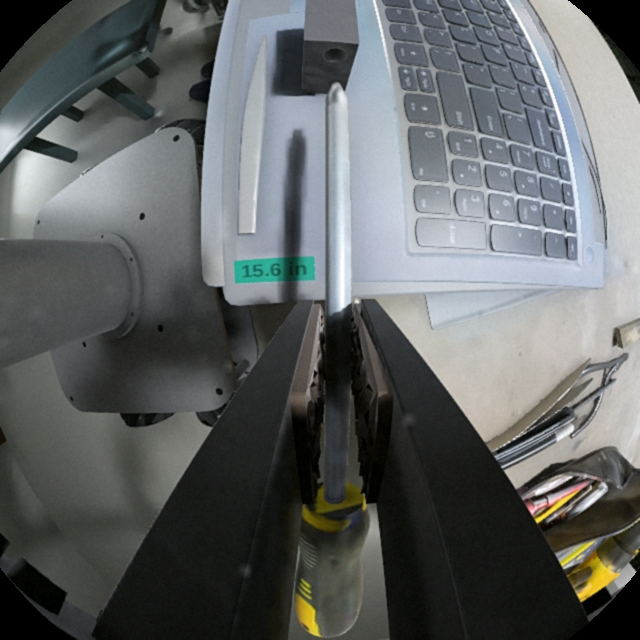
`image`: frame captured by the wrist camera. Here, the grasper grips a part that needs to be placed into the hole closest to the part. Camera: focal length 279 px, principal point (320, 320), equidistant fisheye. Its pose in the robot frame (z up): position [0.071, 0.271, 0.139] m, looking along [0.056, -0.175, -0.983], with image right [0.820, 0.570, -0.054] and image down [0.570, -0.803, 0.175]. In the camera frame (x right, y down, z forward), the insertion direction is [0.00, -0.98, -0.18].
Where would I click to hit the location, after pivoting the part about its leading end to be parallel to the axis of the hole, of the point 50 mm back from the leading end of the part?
(337, 210)
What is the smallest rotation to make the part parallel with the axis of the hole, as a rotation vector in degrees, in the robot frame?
[4, 3, 0]
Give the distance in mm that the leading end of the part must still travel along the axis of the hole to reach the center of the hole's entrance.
19.6 mm
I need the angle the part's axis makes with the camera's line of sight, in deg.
46°
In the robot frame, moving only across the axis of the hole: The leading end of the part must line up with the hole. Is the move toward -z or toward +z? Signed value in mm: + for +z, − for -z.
-4.6
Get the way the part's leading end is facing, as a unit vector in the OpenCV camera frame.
[0.00, -1.00, -0.09]
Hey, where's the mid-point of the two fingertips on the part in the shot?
(337, 344)
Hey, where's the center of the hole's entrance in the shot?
(335, 55)
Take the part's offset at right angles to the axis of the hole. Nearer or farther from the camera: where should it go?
farther
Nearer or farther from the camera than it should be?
nearer
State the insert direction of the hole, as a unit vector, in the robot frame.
[-0.57, 0.82, 0.00]
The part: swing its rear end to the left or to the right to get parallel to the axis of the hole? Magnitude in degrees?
0°
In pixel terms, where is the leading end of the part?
(336, 82)
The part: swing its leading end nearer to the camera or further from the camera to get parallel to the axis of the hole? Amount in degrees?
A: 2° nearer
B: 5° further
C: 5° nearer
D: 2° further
C
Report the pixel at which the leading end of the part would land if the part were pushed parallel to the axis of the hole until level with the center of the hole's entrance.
(335, 48)
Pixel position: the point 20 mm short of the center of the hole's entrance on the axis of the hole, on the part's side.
(336, 90)
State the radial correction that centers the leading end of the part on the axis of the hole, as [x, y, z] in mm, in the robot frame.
[-0.1, 0.0, -4.6]
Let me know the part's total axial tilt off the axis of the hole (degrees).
5°
